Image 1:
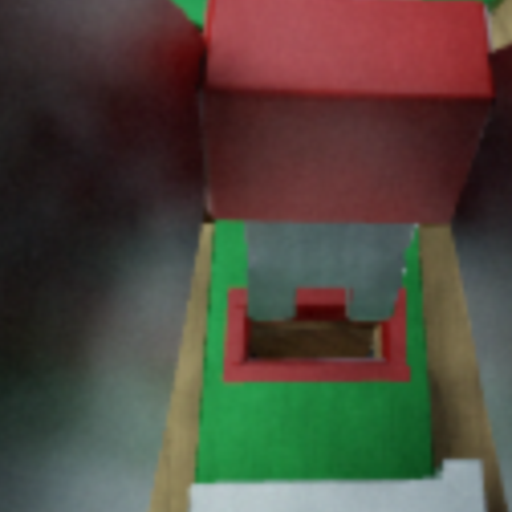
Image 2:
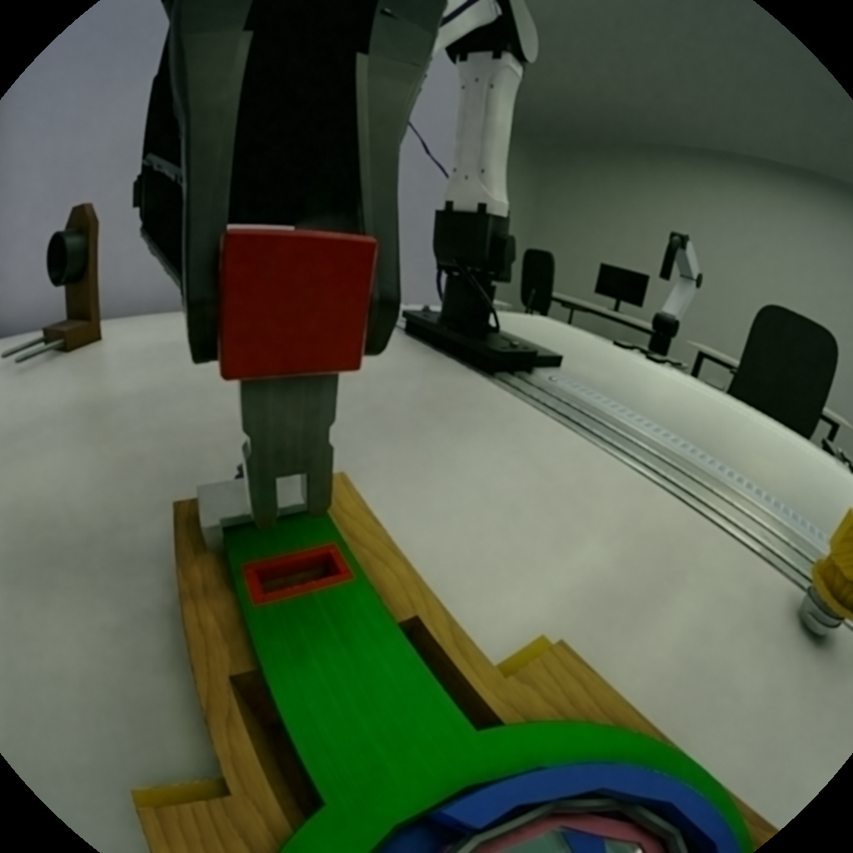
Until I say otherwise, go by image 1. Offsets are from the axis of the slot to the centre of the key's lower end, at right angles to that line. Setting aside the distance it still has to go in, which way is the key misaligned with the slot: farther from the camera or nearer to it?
Nearer
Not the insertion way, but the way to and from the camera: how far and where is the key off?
2.4 mm too close to the camera
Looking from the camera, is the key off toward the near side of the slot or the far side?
Near side
